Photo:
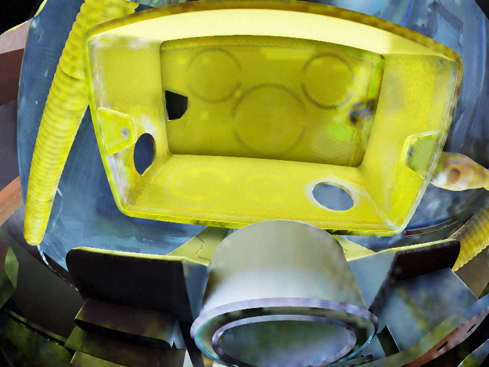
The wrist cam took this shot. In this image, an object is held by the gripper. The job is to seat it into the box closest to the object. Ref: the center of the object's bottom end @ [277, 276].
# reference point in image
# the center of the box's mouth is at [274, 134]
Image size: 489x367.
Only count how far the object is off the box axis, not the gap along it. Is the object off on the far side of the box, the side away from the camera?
Yes
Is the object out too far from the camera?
Yes
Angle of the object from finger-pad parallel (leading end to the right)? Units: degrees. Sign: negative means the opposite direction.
6.7
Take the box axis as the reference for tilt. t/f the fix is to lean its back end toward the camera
false
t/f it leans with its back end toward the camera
true
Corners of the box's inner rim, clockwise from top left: [86, 37], [459, 62], [400, 231], [124, 210]
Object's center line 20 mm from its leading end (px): [277, 341]
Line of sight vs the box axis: 19.7°
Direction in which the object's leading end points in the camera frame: [0.14, -0.47, 0.87]
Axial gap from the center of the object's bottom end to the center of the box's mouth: 18 mm
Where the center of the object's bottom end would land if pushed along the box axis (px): [277, 231]
